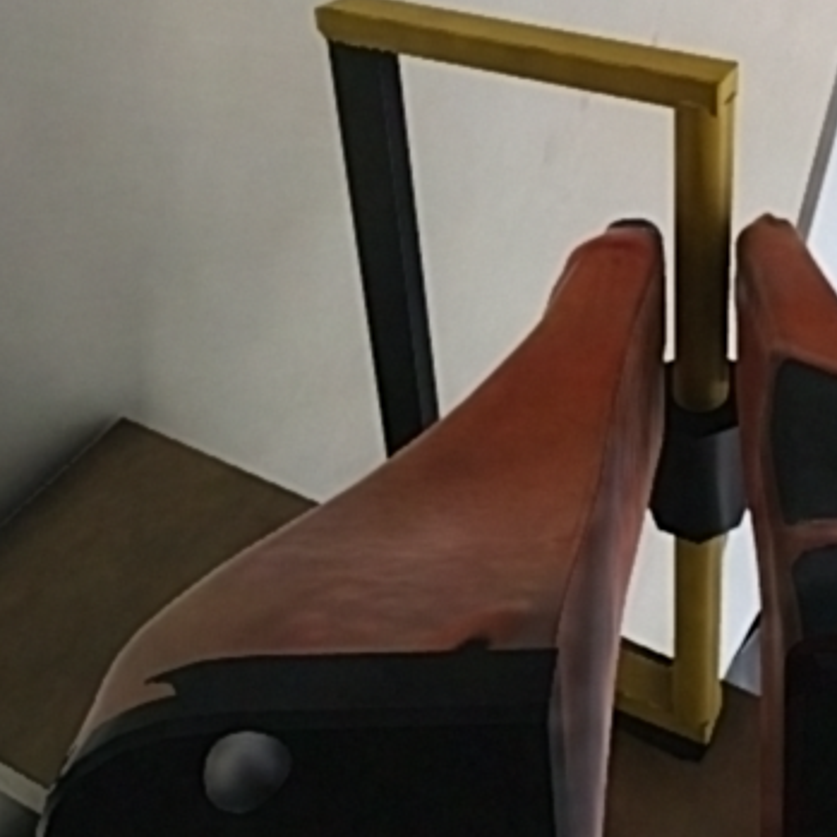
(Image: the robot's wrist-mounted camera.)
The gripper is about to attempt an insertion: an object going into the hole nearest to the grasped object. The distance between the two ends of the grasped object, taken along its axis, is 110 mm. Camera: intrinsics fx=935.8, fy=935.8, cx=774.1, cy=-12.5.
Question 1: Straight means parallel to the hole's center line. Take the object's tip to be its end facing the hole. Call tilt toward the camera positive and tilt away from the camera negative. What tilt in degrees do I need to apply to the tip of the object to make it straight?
-8°

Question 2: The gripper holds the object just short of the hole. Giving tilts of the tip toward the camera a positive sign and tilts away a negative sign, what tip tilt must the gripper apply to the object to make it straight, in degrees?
-8°

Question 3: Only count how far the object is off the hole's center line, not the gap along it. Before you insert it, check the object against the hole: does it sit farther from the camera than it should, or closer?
Closer

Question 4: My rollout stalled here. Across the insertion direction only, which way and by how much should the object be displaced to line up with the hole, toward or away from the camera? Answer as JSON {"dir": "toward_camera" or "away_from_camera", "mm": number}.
{"dir": "away_from_camera", "mm": 2}

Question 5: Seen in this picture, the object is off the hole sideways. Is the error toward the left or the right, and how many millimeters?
Toward the right, 1 mm
